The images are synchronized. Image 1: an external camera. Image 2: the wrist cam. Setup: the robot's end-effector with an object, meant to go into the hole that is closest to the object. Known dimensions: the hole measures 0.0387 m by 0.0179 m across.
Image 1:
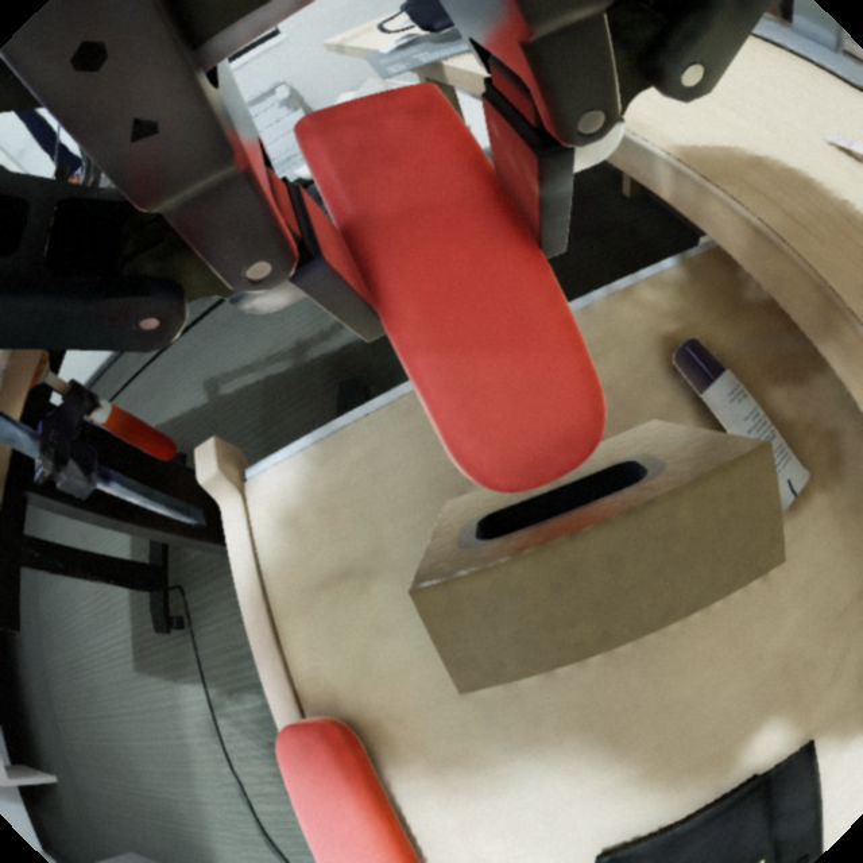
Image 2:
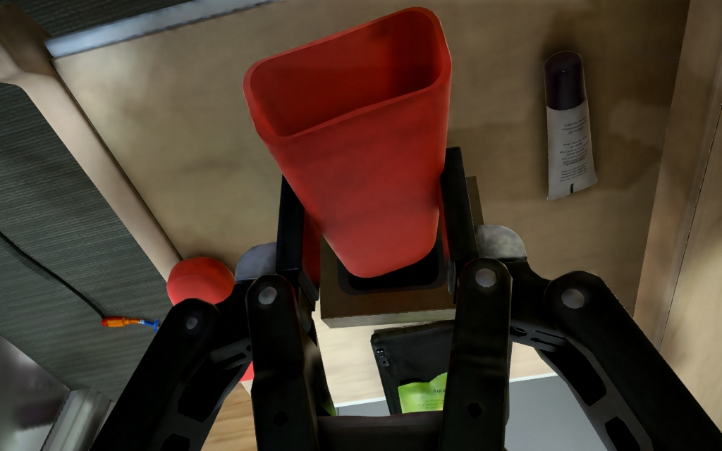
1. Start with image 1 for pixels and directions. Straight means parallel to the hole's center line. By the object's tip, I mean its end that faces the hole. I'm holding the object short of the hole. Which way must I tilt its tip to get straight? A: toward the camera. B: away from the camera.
B

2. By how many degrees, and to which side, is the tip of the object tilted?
3° to the right

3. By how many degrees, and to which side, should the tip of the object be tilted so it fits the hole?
3° to the left

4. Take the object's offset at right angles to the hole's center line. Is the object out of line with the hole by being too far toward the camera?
No

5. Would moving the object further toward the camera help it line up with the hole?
Yes

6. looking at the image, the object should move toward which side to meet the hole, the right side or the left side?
the right side
